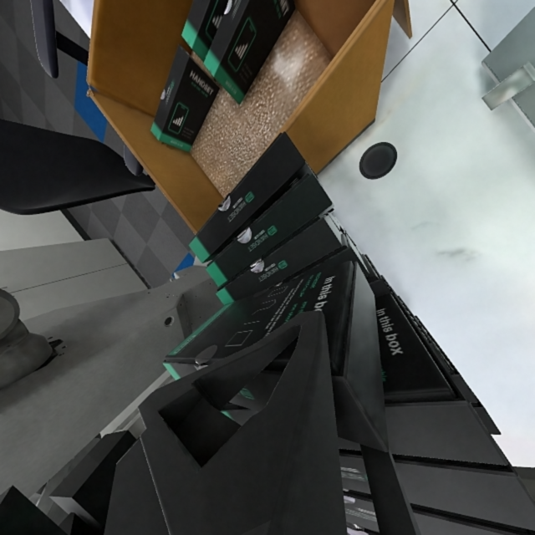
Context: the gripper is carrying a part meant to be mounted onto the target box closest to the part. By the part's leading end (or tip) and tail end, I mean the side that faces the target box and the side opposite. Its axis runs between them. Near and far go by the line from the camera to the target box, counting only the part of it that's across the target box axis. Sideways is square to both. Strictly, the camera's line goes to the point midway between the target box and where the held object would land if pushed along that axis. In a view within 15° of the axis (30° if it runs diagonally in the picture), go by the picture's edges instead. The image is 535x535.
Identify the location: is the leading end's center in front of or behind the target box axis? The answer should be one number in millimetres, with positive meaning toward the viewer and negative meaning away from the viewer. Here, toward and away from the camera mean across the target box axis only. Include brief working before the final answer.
Leading end at [278, 300], target box at [285, 298]
Gap along the axis ≈ 16.1 mm
Pushed straight on, it lands at [282, 294]
Its miss has a component of 1.3 px toward the viewer
Scale that way ≈ 0.62 px/mm
Offset = 1.3 / 0.62 = 2.1 mm
Answer: 2.1
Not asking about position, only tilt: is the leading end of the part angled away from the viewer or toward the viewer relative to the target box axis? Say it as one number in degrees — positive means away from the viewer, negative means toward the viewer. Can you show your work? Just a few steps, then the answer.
Leading end at [278, 300]
50 mm back along its center line: [257, 328]
If it were straight, that would be at [262, 325]
The difference has a component of 5.4 px away from the viewer
At about 0.72 px/mm, that's 5.4 / 0.72 = 7.5 mm
Its tail end leans asin(7.5 / 50) = 9° that way, so its leading end points toward the viewer
Answer: -9
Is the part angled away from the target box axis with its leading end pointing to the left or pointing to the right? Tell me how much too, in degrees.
Right, 2°
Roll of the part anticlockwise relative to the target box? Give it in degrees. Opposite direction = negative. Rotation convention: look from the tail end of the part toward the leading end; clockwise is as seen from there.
-6
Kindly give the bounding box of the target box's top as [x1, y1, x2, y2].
[231, 245, 370, 330]
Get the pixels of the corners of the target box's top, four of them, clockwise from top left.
[231, 311], [350, 245], [370, 275], [245, 330]
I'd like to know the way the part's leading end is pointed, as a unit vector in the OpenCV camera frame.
[0.47, -0.41, 0.78]
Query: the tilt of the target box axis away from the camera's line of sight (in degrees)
34°
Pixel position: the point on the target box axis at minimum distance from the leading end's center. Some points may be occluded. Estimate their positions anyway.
[281, 304]
